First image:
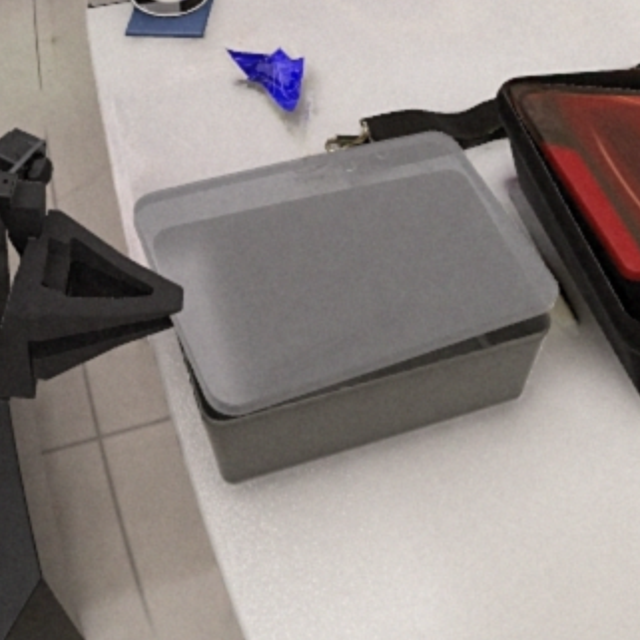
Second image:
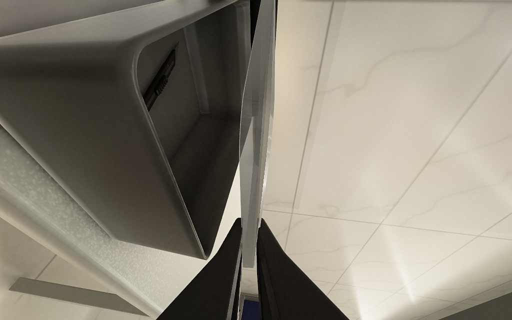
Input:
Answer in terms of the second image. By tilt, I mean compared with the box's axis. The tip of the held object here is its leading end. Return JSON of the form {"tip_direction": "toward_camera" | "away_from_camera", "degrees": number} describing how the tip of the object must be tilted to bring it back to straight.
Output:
{"tip_direction": "away_from_camera", "degrees": 5.8}

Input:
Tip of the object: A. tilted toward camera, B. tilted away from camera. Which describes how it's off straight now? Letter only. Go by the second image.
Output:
A

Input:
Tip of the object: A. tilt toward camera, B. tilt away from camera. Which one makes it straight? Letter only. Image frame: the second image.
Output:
B

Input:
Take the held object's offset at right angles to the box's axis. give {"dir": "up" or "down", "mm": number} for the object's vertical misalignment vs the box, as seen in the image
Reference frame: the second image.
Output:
{"dir": "down", "mm": 1.6}
